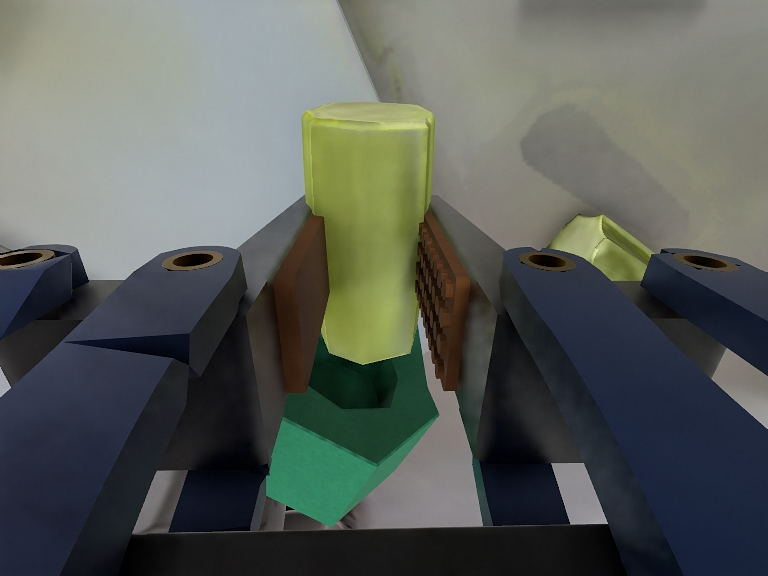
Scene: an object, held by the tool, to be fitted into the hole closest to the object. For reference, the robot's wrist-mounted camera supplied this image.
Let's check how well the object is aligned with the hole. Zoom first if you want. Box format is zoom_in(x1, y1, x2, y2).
zoom_in(180, 0, 630, 450)
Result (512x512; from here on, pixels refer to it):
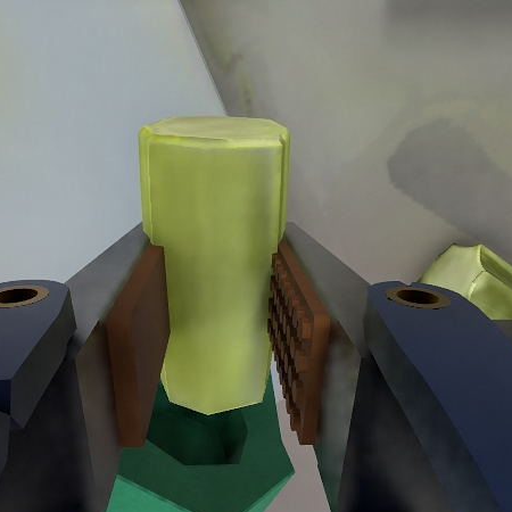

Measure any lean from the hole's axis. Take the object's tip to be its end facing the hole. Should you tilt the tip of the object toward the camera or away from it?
toward

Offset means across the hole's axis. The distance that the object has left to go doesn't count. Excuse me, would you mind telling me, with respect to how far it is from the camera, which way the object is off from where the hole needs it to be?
Too far from the camera

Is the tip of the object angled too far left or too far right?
Too far right

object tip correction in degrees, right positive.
-21
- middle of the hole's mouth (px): (195, 419)
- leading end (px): (216, 378)
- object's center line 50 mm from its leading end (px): (218, 196)
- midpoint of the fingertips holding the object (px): (218, 269)
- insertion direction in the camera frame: [-0.41, 0.77, 0.49]
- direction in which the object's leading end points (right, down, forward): [-0.03, 0.82, 0.57]
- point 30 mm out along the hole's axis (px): (240, 340)
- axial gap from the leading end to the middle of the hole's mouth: 14.0 mm
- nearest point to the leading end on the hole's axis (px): (215, 385)
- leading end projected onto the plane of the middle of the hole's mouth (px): (197, 412)
